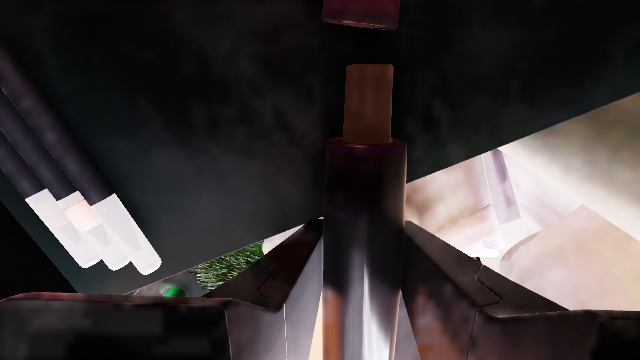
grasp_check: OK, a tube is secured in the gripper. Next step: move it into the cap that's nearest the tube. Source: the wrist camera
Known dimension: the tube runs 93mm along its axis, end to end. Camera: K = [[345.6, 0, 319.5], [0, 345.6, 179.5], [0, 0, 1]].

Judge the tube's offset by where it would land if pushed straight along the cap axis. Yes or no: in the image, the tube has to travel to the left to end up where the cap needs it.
Yes

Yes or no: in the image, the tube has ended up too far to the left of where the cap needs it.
No

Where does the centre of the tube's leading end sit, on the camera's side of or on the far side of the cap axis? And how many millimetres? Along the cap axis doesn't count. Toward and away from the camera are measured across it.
Hard to tell from this view: probably between 13.0 mm to the camera's side and 3.0 mm to the far side. A closer look or another angle would help.

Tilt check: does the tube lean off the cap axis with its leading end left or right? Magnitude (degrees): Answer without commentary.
Left, 7 deg

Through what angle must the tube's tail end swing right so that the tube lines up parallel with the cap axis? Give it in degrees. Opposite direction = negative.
-7

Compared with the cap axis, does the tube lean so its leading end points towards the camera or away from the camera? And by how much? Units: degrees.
Away, 5 deg

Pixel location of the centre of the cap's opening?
(358, 25)

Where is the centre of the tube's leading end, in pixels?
(369, 64)

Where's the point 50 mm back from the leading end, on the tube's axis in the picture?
(362, 246)

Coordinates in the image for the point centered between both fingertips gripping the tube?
(354, 235)

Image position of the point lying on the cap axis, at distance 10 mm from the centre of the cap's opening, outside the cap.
(352, 66)

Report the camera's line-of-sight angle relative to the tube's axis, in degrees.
87 deg

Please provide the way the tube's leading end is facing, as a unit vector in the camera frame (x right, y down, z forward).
[0.00, -0.96, -0.27]

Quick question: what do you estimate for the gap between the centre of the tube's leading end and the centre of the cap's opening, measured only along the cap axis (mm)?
8.9 mm

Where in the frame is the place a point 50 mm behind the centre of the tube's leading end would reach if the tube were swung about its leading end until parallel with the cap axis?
(342, 237)

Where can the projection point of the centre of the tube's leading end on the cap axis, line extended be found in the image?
(353, 62)

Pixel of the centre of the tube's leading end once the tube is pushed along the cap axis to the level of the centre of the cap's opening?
(375, 26)

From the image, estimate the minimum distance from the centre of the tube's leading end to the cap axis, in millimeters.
5.2 mm
